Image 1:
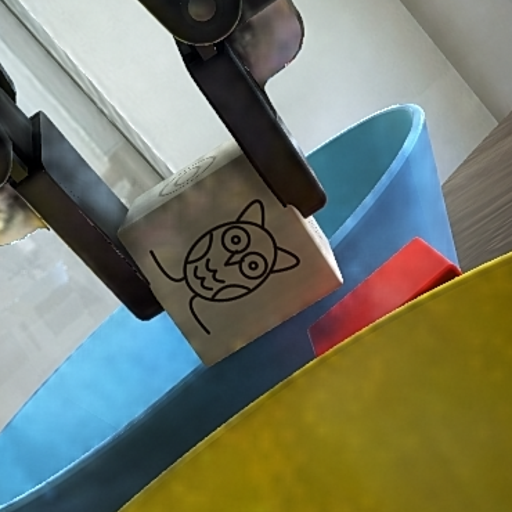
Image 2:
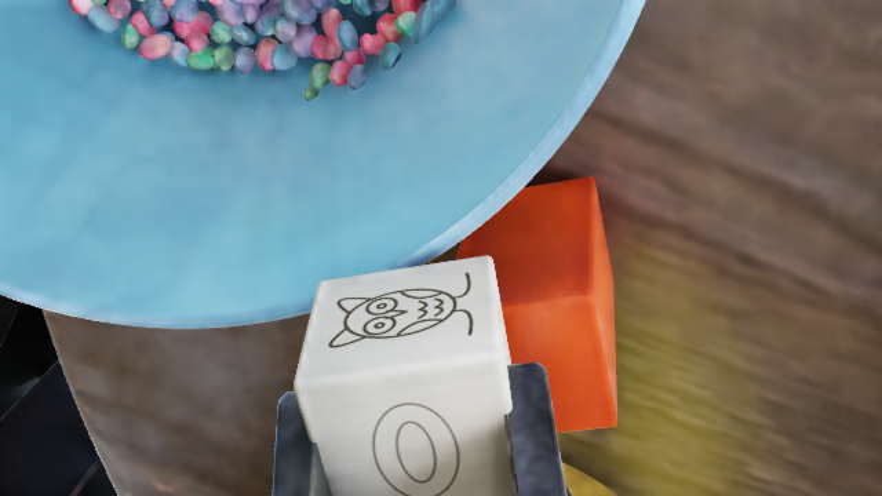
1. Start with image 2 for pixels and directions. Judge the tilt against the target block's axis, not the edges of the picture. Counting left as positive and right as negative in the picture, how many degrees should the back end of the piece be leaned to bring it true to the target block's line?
9°
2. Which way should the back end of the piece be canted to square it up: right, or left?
It should be canted left.
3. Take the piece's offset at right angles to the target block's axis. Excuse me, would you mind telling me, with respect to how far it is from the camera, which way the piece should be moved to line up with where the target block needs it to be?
Farther from the camera
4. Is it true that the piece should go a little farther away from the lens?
Yes
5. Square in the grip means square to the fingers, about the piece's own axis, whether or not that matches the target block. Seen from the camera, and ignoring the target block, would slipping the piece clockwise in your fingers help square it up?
Yes
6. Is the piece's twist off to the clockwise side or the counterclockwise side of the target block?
clockwise
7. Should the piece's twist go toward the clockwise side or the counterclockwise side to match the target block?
counterclockwise
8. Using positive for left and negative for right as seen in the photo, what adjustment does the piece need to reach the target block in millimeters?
-20.0 mm
